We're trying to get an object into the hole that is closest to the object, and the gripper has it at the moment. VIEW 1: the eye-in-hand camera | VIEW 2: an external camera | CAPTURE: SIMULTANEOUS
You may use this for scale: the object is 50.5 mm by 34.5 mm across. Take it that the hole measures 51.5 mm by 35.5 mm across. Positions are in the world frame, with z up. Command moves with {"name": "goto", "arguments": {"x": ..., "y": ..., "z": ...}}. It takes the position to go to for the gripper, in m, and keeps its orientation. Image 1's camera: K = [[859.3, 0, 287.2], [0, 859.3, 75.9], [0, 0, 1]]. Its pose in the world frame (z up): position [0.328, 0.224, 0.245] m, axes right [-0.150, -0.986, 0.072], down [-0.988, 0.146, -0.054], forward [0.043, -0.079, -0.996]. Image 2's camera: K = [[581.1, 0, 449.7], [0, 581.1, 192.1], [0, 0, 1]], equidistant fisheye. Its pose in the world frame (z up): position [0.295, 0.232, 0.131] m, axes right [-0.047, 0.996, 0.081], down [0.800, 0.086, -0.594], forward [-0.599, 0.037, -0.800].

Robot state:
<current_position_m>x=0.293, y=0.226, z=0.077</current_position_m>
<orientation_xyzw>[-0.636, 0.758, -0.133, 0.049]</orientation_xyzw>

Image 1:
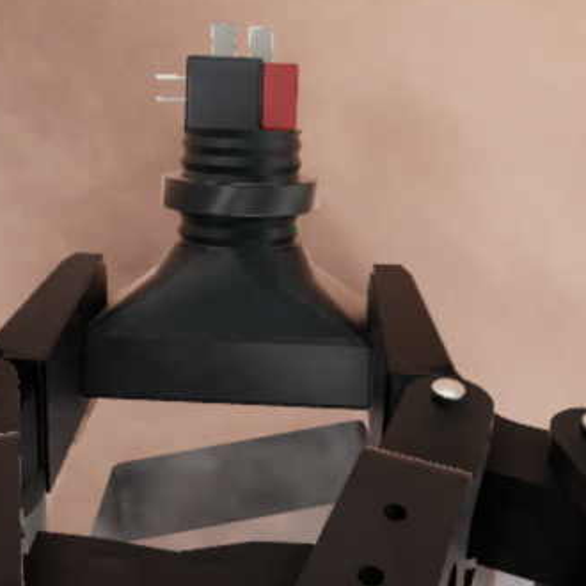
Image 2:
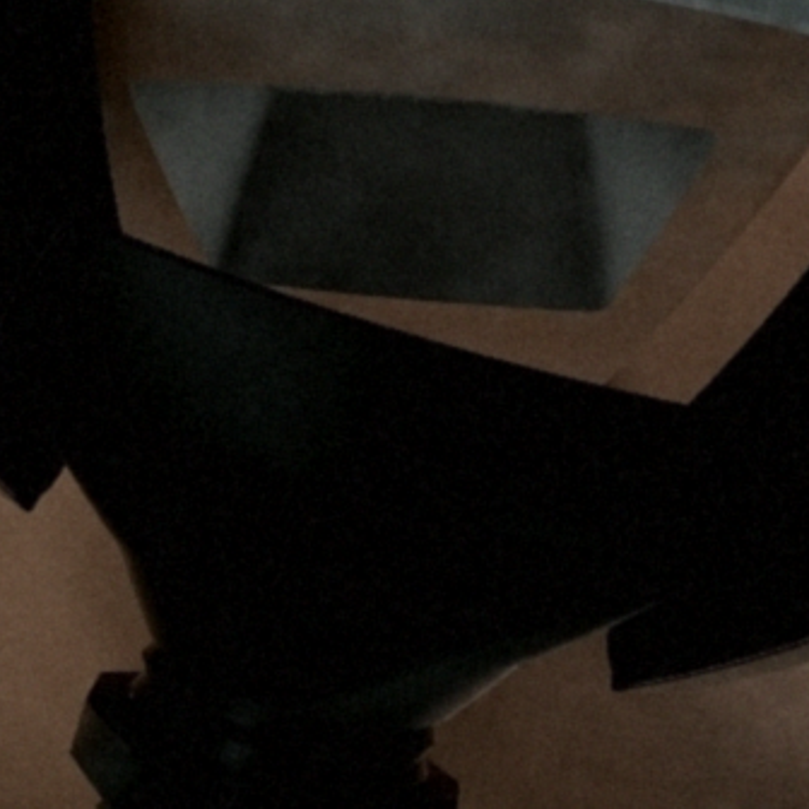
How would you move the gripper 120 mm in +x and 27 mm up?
{"name": "goto", "arguments": {"x": 0.413, "y": 0.226, "z": 0.104}}
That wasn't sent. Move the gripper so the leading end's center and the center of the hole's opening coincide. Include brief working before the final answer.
Now at x=0.293, y=0.226, z=0.077
Move by x=-0.019, y=0.002, z=0.000
x: 0.293 - 0.019 = 0.274
y: 0.226 + 0.002 = 0.228
z: 0.077 + 0.000 = 0.077
Final answer: {"name": "goto", "arguments": {"x": 0.274, "y": 0.228, "z": 0.077}}
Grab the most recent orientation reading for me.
[-0.636, 0.758, -0.133, 0.049]
